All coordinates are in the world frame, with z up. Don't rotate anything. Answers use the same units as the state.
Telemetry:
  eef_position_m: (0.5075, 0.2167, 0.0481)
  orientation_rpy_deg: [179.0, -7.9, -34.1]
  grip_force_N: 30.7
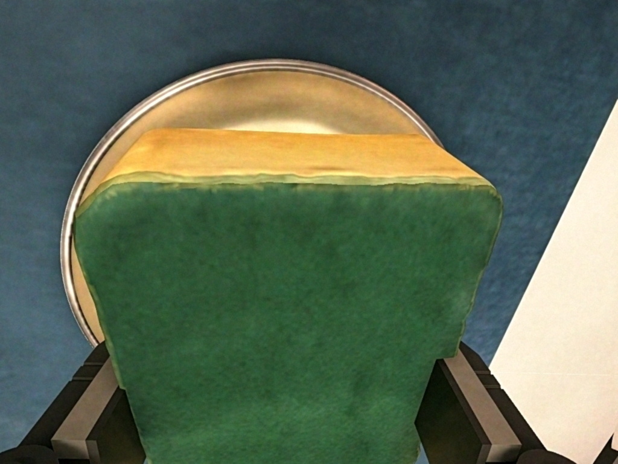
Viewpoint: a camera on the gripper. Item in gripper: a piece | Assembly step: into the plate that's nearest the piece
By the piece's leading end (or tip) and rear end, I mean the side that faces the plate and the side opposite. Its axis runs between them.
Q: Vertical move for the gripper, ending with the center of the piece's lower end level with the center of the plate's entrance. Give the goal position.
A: (0.5075, 0.2167, 0.0243)
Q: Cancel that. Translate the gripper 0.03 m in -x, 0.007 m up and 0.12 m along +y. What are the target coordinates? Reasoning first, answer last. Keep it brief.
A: Now at (0.5075, 0.2167, 0.0481)
Move by (-0.0300, 0.1200, 0.0070)
x: 0.5075 - 0.0300 = 0.4775
y: 0.2167 + 0.1200 = 0.3367
z: 0.0481 + 0.0070 = 0.0551
Final answer: (0.4775, 0.3367, 0.0551)
